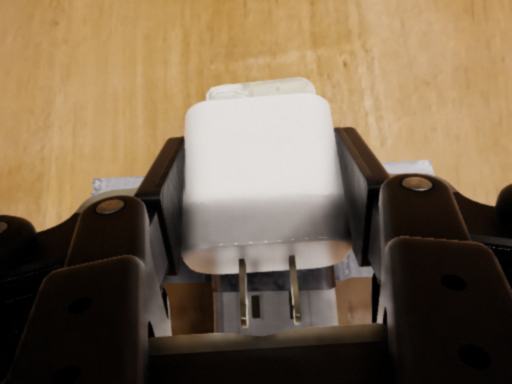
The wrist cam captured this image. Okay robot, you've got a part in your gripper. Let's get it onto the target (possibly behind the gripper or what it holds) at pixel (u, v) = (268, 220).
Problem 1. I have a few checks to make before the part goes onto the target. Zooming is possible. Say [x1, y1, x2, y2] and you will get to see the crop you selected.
[120, 90, 410, 380]
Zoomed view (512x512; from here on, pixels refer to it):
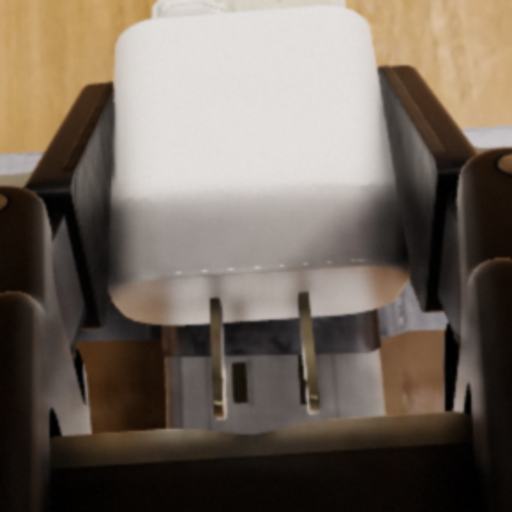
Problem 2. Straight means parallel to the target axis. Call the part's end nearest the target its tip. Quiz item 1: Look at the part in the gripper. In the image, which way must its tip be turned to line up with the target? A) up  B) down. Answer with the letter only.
A
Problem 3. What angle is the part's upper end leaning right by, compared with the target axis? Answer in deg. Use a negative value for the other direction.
+3
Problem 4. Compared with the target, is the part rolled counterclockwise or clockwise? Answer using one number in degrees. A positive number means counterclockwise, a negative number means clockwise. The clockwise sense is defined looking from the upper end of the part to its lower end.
+1
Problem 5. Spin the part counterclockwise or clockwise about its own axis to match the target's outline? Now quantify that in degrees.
Clockwise, 1°
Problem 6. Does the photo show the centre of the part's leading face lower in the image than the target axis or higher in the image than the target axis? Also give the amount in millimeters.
Higher, 3.0 mm
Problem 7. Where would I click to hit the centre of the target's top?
(261, 230)
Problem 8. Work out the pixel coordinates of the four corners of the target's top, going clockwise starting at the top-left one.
(160, 121), (353, 106), (374, 353), (164, 362)
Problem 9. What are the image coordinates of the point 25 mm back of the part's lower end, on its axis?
(247, 137)
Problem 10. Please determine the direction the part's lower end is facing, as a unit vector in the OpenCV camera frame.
[0.05, 0.42, 0.91]
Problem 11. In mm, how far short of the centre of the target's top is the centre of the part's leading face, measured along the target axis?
Hard to tell when looking along the axis: about 2 to 15 mm. A side view would help.
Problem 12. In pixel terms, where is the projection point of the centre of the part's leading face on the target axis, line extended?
(256, 221)
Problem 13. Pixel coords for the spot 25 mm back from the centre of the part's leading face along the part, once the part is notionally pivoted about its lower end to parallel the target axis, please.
(238, 171)
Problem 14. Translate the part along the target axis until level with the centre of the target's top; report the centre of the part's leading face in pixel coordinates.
(259, 215)
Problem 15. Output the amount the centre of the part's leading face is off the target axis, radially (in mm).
3.0 mm
